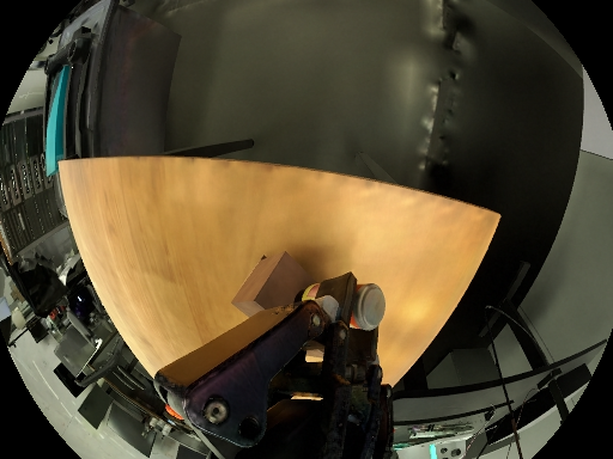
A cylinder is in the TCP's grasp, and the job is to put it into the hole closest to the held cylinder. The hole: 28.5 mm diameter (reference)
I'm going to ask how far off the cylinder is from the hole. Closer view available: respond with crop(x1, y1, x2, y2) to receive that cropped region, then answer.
crop(270, 240, 390, 360)
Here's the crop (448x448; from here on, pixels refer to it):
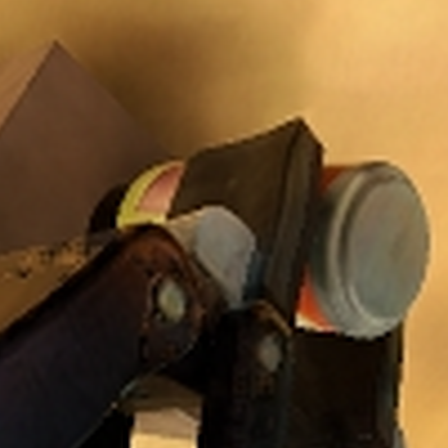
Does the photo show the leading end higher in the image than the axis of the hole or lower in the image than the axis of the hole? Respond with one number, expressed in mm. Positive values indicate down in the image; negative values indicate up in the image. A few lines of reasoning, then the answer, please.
Leading end at [168, 232], hole at [144, 252]
Gap along the axis ≈ 2.8 mm
Pushed straight in, it lands at [158, 233]
Its miss has a component of 18.2 px up in the image
Scale that way ≈ 5.13 px/mm
Offset = 18.2 / 5.13 = 3.5 mm
Answer: -3.5
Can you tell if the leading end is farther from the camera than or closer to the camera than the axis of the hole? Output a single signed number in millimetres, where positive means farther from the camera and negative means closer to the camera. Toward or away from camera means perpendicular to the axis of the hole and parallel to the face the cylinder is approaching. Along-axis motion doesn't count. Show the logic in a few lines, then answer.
Leading end at [168, 232], hole at [144, 252]
Gap along the axis ≈ 2.8 mm
Pushed straight in, it lands at [158, 233]
Its miss has a component of 16.1 px farther from the camera
Scale that way ≈ 3.82 px/mm
Offset = 16.1 / 3.82 = 4.2 mm
Answer: 4.2
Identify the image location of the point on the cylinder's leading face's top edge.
[169, 162]
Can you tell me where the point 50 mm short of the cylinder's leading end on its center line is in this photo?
[388, 250]
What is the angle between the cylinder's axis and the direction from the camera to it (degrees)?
41°
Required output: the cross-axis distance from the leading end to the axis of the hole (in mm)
5.5 mm
